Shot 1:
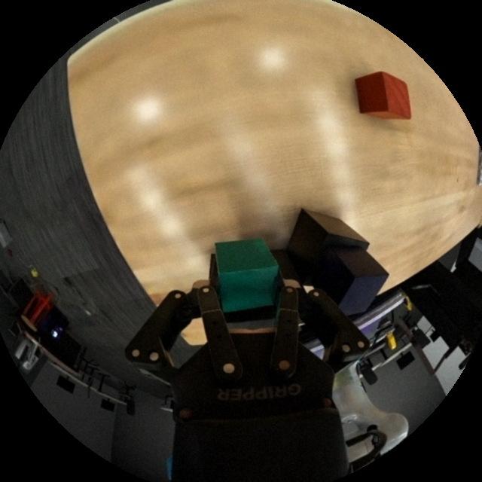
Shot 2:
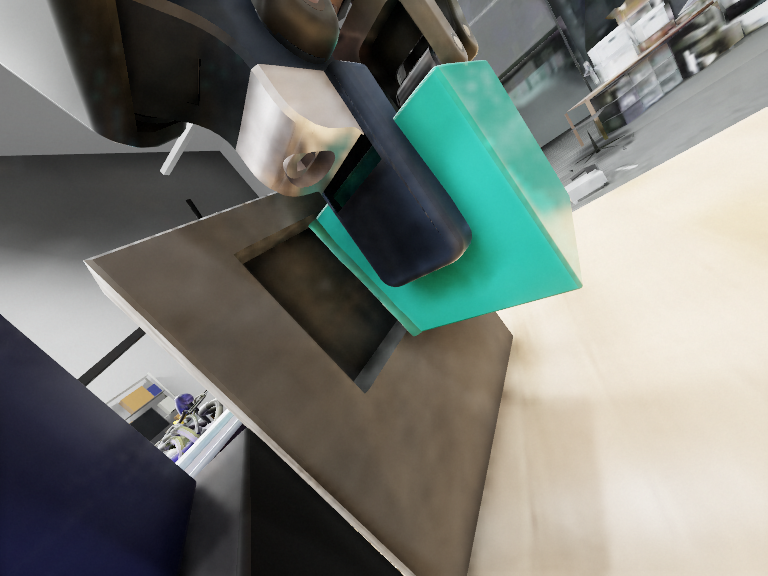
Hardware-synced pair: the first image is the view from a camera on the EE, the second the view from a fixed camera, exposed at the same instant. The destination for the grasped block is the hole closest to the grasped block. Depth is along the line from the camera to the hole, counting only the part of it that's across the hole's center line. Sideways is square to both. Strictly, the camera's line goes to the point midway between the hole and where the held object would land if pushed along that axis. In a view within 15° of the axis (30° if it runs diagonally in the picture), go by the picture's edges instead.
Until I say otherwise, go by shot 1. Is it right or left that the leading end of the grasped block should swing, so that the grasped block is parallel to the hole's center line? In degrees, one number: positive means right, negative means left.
1
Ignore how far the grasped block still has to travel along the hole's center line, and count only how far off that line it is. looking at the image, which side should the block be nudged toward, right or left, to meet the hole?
right
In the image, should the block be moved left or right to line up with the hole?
Right
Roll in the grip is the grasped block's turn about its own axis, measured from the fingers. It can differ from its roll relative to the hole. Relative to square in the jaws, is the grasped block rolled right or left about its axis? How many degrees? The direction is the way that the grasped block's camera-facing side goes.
9° right
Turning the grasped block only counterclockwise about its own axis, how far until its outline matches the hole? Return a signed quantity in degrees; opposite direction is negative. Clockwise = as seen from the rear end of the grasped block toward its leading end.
-6
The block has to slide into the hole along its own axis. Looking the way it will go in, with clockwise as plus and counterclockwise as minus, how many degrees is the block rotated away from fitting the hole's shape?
-6°
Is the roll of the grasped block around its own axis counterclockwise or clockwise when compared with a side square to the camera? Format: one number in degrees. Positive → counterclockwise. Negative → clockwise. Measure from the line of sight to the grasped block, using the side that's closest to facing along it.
12
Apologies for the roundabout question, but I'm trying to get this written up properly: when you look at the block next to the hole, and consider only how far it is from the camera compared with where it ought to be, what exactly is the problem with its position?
It's too close to the camera
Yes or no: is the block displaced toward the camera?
Yes
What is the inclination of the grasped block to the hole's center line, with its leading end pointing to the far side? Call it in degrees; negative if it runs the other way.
0
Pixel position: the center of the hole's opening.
(264, 292)
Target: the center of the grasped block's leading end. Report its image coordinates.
(244, 292)
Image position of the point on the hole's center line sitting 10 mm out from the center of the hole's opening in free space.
(264, 284)
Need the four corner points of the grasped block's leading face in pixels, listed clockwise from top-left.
(218, 280), (260, 274), (273, 305), (223, 313)
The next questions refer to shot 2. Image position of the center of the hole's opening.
(358, 278)
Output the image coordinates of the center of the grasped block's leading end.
(393, 247)
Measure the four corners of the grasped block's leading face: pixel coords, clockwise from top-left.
(305, 229), (380, 175), (448, 258), (410, 337)
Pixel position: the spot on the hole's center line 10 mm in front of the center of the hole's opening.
(378, 264)
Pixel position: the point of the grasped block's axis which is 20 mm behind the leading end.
(437, 217)
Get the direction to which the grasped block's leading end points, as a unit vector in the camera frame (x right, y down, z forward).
[-0.61, 0.33, 0.72]
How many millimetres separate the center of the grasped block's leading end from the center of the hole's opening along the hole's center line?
1.7 mm
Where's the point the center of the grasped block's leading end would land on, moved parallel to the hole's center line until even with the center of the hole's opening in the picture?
(390, 249)
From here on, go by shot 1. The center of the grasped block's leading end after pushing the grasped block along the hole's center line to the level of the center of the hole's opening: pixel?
(244, 293)
